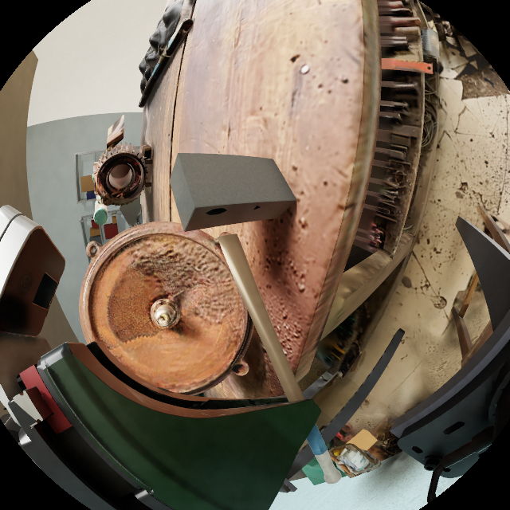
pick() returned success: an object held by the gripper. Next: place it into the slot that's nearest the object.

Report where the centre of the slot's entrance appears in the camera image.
[216, 211]

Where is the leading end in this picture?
[227, 235]

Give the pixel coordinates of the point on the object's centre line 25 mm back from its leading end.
[243, 276]

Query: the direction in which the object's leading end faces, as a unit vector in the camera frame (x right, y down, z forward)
[-0.38, -0.90, 0.20]

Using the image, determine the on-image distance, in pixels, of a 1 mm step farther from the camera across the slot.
0.8

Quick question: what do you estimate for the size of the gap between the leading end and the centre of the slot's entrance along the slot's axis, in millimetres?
12.7

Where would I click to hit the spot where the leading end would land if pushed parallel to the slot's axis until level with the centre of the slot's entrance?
[219, 216]

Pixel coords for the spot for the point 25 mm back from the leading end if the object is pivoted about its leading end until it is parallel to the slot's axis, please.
[243, 276]

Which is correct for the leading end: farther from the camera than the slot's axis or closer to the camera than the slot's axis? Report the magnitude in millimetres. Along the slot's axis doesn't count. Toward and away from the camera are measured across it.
7.4 mm farther

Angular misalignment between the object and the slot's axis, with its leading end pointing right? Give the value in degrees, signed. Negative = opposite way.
0

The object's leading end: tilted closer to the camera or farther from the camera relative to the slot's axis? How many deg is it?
0 degrees
